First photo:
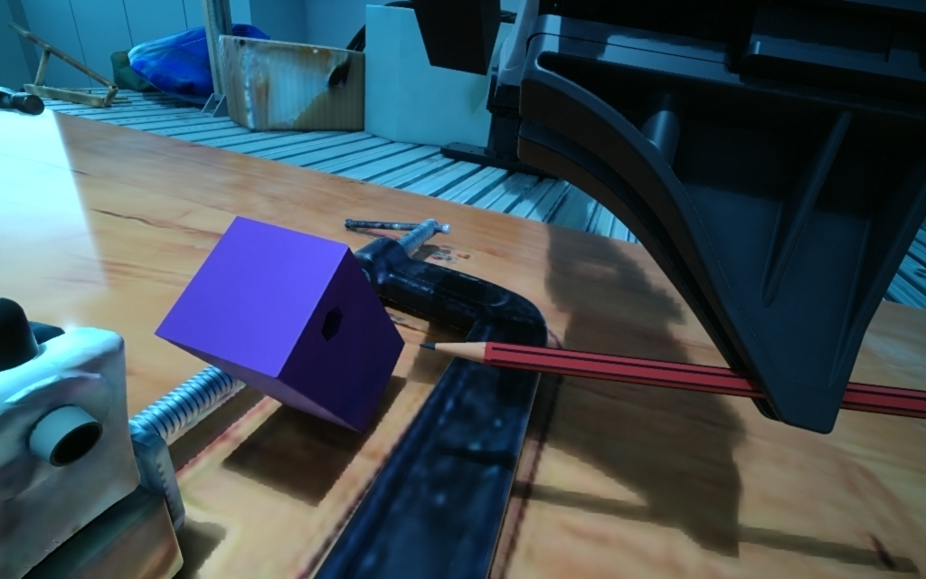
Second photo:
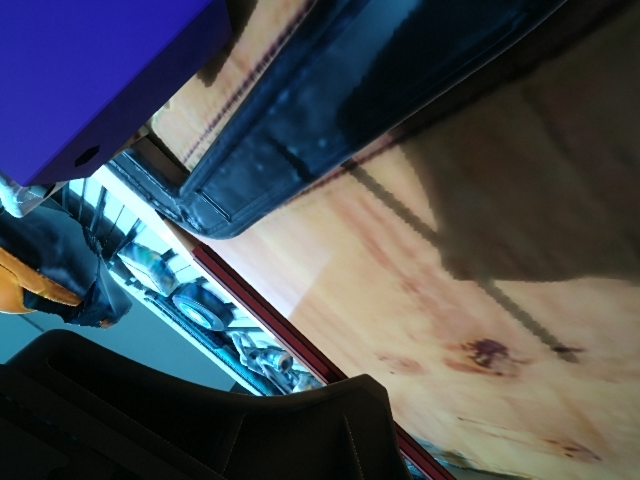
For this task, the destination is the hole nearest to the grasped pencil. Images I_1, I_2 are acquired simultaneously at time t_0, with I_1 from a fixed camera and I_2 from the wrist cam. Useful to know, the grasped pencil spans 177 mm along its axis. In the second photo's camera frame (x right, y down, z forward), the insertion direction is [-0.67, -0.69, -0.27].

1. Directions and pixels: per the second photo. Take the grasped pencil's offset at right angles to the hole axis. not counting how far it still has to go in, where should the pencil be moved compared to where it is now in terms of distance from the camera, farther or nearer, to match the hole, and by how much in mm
farther, 3.2 mm
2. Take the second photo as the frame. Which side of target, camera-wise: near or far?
Near.
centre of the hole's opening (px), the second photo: (87, 156)
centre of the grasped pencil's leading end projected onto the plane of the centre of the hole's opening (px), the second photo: (89, 150)
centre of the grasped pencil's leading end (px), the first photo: (419, 345)
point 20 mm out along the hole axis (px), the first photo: (390, 341)
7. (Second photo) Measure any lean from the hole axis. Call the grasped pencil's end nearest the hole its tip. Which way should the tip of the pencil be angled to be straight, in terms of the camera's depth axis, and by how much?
Toward the camera, 12°
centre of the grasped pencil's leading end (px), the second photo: (155, 209)
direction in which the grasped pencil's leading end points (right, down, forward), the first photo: [-0.99, -0.10, 0.12]
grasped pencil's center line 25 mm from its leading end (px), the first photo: (501, 354)
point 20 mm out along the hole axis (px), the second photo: (133, 198)
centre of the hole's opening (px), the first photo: (332, 323)
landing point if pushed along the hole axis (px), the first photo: (339, 320)
